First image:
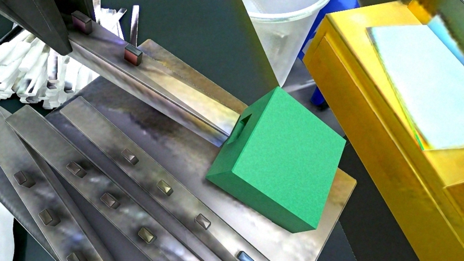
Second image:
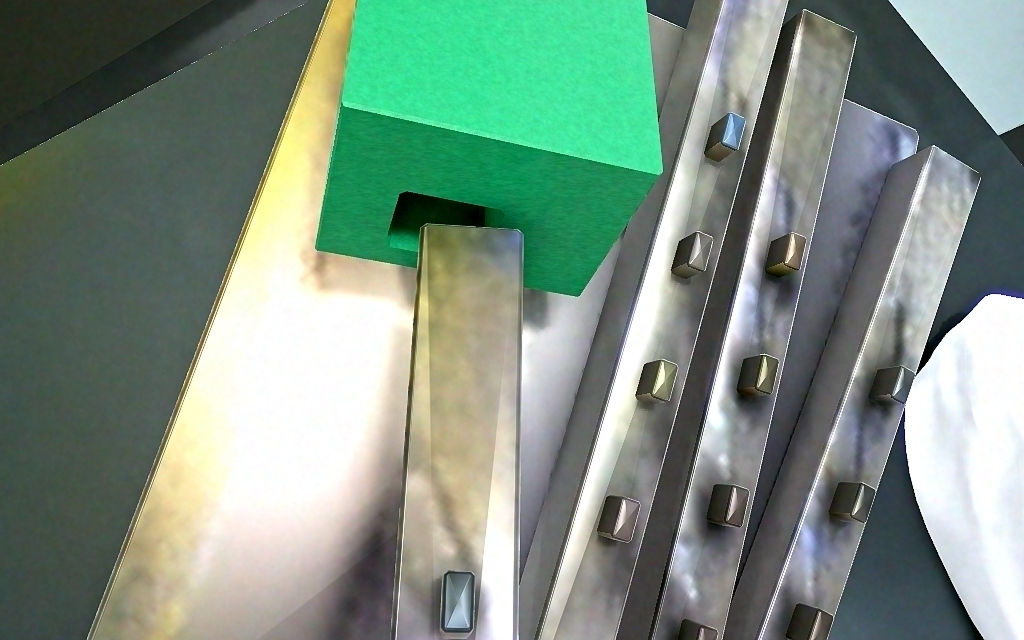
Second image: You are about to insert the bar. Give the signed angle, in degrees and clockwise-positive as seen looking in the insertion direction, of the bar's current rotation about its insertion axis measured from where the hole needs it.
-11°
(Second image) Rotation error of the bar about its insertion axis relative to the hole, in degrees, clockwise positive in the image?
-11
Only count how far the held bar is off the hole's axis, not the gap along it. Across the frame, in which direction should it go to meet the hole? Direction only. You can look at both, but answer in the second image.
left
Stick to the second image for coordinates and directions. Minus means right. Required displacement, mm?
5.0 mm
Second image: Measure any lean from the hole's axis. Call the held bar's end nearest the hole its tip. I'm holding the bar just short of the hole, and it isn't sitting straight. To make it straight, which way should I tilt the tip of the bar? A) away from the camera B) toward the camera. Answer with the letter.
A
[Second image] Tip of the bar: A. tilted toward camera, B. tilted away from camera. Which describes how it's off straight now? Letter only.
A
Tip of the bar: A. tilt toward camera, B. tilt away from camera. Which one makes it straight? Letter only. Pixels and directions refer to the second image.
B
